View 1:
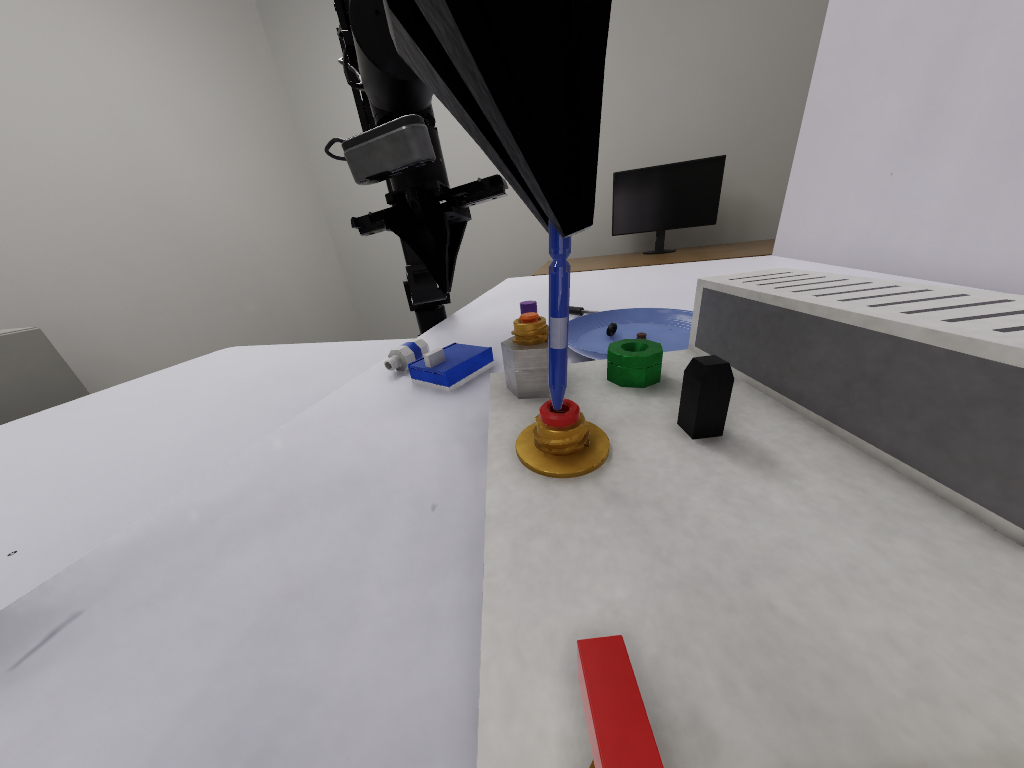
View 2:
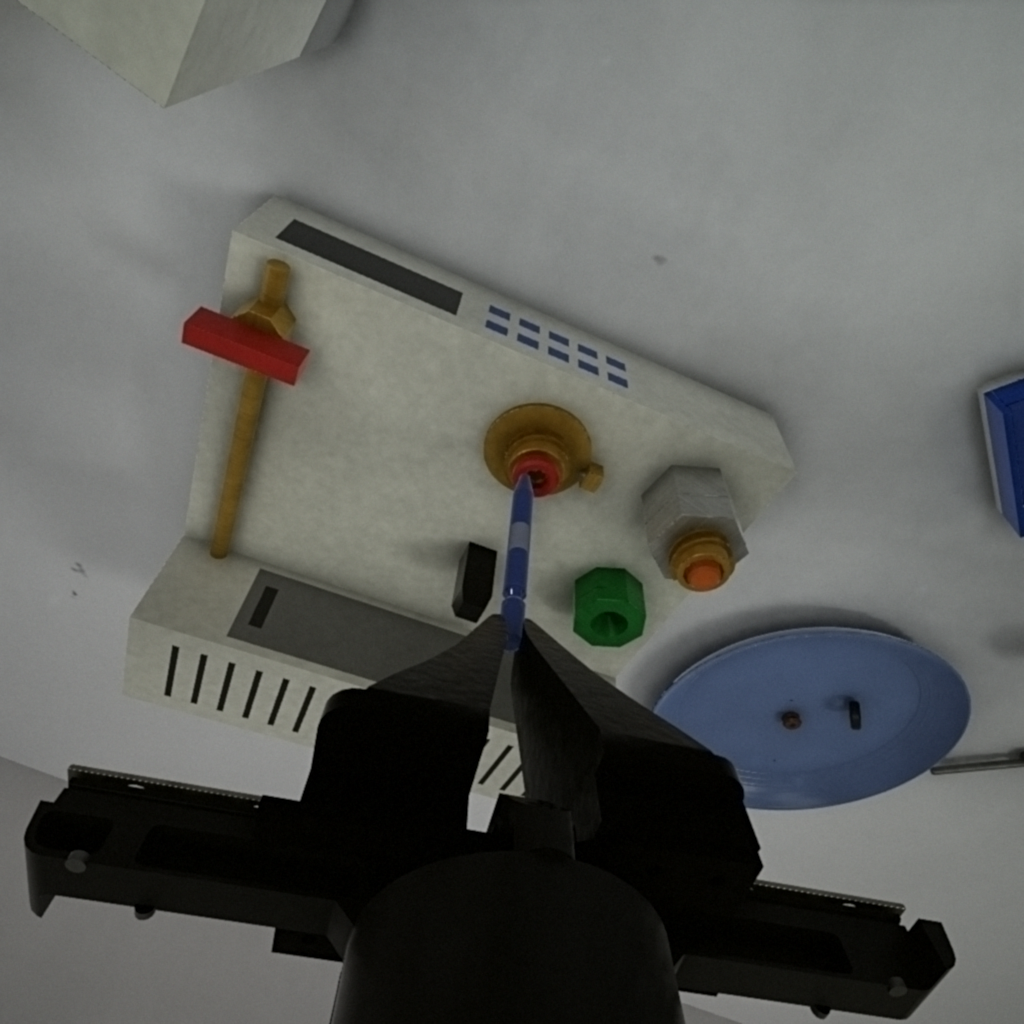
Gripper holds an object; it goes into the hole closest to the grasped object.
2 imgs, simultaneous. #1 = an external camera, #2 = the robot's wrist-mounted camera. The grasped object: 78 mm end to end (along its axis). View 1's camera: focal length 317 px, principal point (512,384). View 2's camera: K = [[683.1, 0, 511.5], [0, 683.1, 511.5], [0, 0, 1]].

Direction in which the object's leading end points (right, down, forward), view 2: [0.07, -0.68, 0.73]
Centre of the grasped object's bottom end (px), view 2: (524,476)
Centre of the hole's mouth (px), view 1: (559,406)
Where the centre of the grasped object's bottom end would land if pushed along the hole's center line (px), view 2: (525,473)
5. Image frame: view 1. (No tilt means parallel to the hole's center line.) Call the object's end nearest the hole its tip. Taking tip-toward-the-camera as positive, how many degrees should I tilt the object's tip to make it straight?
-1.7 degrees
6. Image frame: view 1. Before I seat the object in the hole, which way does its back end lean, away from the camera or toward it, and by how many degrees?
Away from the camera, by 1.7 degrees.
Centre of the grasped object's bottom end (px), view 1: (557,408)
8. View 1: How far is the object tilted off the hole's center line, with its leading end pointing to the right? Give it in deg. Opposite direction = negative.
-3.7
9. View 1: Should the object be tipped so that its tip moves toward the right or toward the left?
Its tip should move toward the right.
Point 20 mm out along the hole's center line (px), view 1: (556,365)
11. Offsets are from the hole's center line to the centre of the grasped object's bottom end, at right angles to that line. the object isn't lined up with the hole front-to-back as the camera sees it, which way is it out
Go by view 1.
forward, toward the camera
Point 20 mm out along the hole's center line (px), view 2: (533,514)
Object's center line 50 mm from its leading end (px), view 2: (516,576)
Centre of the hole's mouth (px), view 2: (535,481)
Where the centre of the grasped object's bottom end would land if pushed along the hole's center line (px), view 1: (557,413)
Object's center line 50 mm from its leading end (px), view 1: (559,288)
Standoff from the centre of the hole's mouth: 2.2 mm
